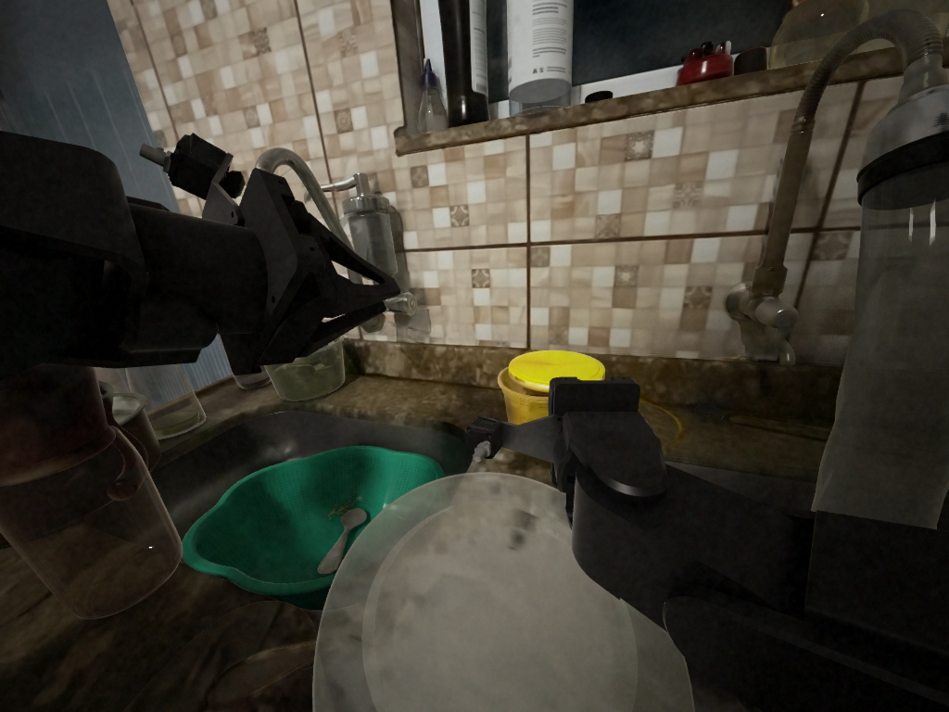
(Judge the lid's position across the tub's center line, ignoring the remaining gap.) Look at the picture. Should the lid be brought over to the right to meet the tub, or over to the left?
left
